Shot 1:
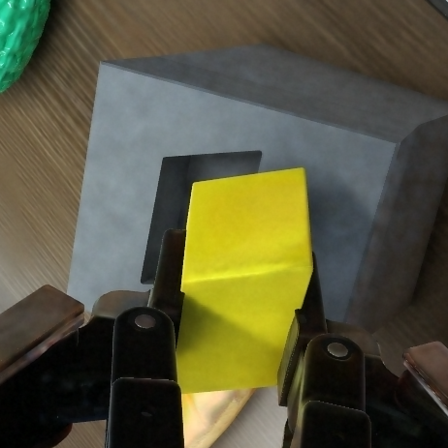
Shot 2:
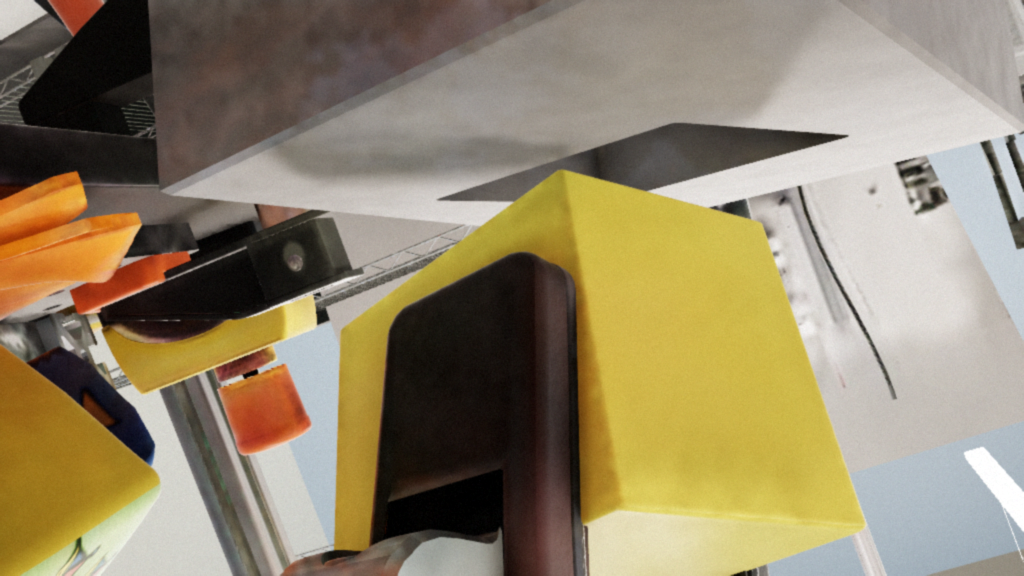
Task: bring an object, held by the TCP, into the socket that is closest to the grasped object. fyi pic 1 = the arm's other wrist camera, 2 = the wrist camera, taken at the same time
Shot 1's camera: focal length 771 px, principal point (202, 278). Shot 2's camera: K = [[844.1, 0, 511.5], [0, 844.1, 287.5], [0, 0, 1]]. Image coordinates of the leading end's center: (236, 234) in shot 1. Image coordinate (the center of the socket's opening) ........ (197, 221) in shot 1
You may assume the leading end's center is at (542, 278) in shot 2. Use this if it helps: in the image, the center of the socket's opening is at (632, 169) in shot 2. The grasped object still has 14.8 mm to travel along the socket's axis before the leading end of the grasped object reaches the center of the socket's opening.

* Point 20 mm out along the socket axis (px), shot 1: (169, 237)
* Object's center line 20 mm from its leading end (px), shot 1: (233, 285)
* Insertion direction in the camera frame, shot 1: [0.37, -0.29, 0.88]
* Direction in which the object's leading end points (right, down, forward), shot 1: [0.07, -0.67, 0.74]
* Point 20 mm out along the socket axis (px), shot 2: (650, 313)
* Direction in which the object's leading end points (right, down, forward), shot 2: [-0.11, -0.81, 0.58]
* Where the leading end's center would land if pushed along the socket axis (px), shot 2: (529, 163)
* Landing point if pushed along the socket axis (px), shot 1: (253, 222)

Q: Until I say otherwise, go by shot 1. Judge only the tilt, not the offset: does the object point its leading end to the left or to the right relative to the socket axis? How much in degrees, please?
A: 16° left

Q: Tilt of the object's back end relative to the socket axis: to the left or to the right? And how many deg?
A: 16° right

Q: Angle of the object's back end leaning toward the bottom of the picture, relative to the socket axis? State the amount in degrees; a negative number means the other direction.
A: 24

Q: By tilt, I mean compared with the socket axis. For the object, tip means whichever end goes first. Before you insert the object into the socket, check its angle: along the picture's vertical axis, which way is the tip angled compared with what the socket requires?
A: Up
